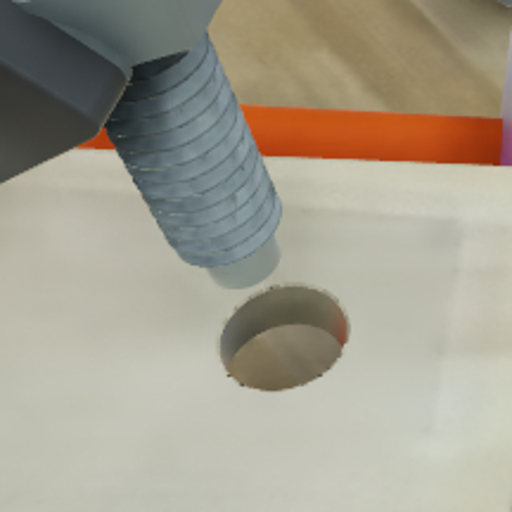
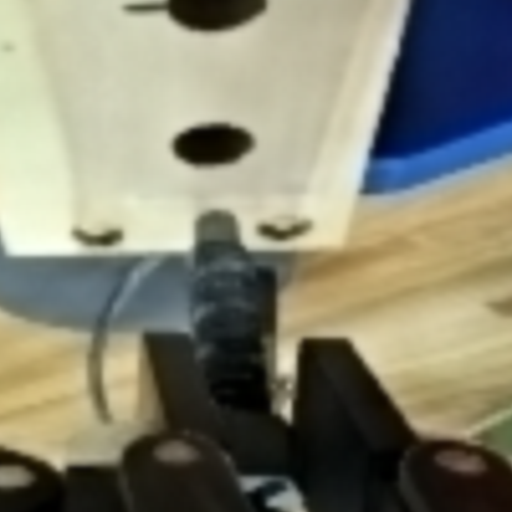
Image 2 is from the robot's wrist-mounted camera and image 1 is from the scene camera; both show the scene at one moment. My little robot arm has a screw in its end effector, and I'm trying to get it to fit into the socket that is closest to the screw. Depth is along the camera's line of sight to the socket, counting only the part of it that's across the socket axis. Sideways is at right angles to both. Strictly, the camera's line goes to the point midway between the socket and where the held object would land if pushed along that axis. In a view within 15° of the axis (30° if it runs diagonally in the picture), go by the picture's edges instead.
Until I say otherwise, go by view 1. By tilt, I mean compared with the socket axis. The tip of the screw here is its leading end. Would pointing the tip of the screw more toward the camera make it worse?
Yes
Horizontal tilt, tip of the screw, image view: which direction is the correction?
Left
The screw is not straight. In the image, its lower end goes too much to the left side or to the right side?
right
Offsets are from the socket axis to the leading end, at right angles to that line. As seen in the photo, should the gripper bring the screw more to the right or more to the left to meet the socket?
It should bring it more to the right.
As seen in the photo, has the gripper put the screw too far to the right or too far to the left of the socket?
It has put it too far to the left.
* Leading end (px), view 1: (246, 263)
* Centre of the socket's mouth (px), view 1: (284, 335)
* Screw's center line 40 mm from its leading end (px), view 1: (123, 14)
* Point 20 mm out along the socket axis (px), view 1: (279, 249)
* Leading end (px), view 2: (215, 222)
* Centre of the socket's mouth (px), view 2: (212, 146)
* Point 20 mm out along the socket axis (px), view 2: (215, 248)
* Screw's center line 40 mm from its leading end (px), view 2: (236, 432)
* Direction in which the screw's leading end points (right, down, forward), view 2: [0.05, -0.81, 0.58]
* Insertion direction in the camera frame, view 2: [0.05, -0.92, 0.40]
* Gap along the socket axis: 16.8 mm
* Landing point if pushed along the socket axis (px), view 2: (212, 136)
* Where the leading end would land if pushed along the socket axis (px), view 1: (253, 335)
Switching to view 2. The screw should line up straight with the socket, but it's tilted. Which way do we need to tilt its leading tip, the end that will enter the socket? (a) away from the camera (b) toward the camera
b
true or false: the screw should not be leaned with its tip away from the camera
true
